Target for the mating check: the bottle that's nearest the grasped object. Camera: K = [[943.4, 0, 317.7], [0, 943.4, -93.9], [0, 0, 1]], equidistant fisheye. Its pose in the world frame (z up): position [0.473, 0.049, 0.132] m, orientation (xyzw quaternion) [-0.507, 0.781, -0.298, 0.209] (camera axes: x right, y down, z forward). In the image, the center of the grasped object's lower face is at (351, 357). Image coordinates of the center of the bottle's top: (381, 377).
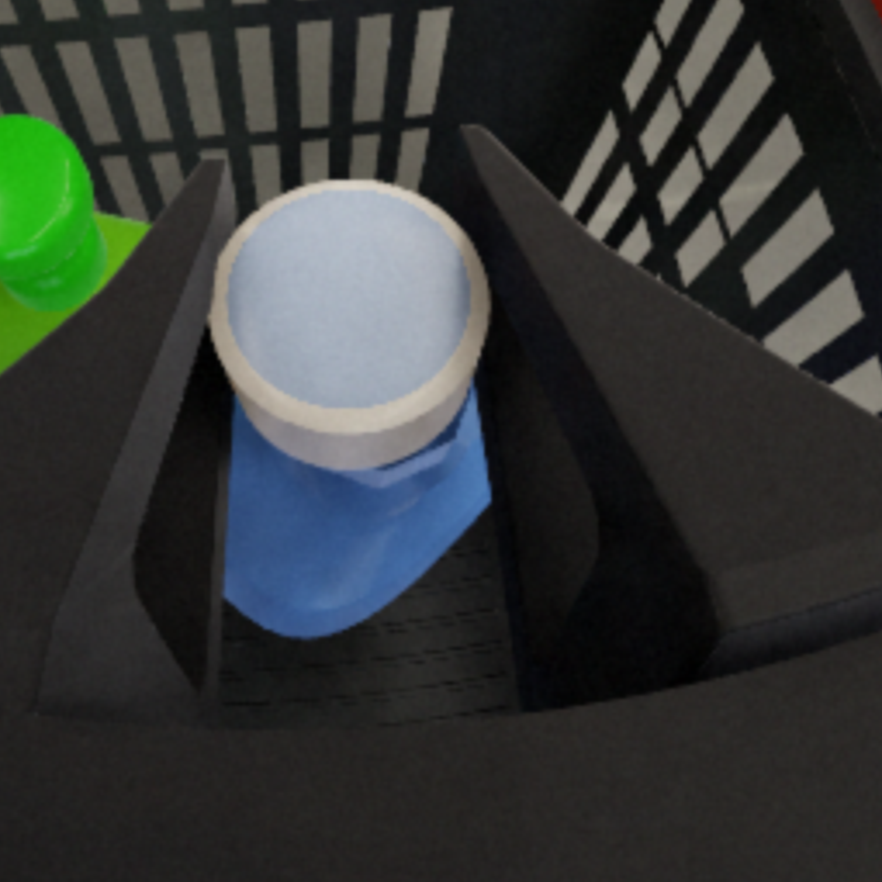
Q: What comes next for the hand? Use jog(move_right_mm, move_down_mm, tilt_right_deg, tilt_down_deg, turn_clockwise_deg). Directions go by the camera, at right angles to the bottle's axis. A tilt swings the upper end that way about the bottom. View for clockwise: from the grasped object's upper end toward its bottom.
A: jog(3.6, 2.1, 1, 3, 0)
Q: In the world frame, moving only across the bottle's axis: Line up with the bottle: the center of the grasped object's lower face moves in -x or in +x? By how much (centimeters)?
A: 0.3 cm -x
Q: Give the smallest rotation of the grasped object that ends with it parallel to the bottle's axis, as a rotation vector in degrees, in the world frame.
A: [0, -3, 0]
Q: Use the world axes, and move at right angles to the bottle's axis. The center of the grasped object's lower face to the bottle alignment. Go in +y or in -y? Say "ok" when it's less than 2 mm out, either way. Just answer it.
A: -y
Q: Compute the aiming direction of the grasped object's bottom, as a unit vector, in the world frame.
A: [-0.06, 0.00, -1.00]
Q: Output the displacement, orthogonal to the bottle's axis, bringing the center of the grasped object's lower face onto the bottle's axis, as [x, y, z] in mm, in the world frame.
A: [-3.3, -2.5, 0.0]
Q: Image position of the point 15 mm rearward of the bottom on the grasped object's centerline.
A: (349, 315)
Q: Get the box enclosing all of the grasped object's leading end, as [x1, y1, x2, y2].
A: [232, 252, 472, 471]
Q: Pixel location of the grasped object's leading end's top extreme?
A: (350, 251)
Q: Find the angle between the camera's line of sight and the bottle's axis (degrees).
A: 14
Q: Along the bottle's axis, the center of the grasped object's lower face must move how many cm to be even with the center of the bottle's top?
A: Hard to tell from nearly end-on: about 0 to 0.9 cm. A look from the side would help.
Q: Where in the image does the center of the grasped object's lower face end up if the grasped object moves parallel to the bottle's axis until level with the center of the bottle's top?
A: (351, 363)
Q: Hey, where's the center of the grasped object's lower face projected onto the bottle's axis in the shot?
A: (381, 372)
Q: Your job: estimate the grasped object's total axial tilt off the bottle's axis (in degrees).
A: 3
